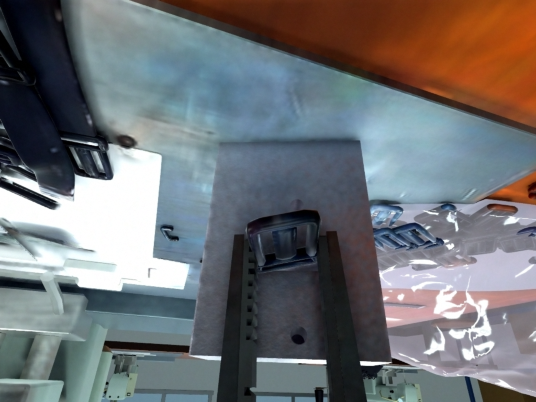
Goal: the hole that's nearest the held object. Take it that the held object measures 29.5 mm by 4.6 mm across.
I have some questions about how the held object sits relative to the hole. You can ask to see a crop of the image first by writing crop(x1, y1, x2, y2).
crop(200, 150, 370, 320)
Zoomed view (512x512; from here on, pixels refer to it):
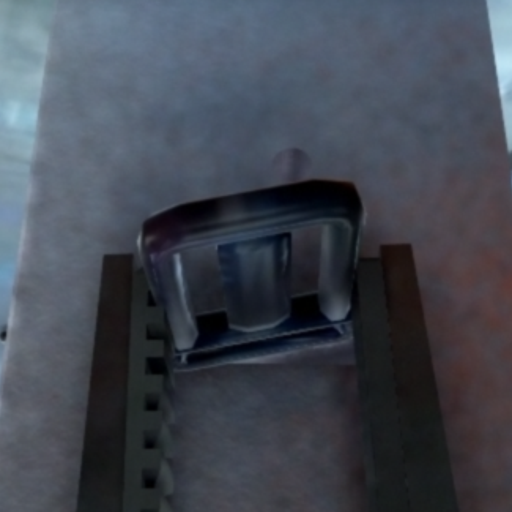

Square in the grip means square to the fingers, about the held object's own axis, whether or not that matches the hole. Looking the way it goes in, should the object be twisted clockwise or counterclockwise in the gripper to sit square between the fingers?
It should be twisted clockwise in the gripper.

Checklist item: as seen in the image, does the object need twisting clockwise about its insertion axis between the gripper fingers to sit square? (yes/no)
Yes

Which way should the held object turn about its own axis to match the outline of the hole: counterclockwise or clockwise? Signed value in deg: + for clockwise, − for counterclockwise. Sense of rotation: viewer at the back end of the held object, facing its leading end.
12

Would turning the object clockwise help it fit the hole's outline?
Yes.

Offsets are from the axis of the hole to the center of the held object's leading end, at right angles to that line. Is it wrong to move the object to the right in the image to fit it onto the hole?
No

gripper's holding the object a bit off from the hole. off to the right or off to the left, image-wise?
to the left

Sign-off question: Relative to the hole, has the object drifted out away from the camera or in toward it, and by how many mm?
In toward the camera, 2.0 mm

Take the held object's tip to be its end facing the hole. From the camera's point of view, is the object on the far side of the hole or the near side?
The near side

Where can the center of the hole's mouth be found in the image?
(294, 341)

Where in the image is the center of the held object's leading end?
(260, 346)

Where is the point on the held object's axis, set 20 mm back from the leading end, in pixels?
(256, 292)

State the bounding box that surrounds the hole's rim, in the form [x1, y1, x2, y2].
[185, 318, 404, 365]

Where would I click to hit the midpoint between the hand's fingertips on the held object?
(257, 278)

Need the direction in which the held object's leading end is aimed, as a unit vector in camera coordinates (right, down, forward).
[0.08, 0.50, 0.86]

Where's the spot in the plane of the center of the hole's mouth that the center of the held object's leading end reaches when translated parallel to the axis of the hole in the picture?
(260, 354)

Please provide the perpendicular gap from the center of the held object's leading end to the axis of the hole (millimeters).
5.2 mm
